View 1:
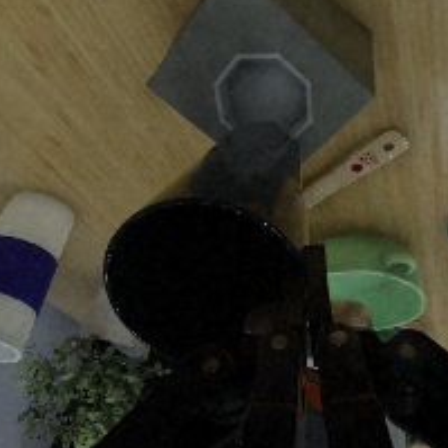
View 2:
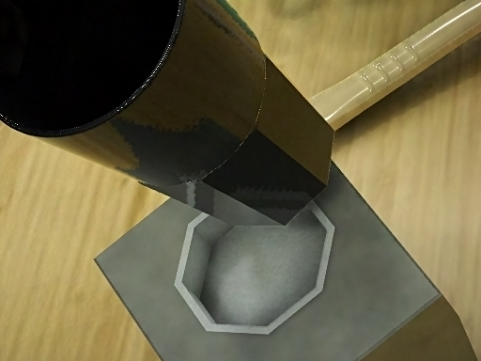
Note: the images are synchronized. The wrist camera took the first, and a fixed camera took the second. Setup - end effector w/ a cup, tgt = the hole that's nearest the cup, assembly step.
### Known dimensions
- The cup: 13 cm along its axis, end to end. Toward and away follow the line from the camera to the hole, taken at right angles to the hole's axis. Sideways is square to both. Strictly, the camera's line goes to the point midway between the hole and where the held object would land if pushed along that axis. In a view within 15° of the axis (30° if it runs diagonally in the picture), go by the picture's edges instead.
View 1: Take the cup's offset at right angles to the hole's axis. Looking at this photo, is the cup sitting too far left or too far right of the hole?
It's sitting too far right.
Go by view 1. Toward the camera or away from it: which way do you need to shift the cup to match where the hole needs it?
Toward
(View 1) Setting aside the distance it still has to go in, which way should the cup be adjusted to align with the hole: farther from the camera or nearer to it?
Nearer
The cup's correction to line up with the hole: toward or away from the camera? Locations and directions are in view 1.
Toward
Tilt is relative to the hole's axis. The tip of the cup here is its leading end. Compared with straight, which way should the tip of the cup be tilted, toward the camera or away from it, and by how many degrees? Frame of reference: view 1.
Toward the camera, 8.8°
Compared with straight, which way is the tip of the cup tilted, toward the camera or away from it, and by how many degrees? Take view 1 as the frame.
Away from the camera, 8.8°
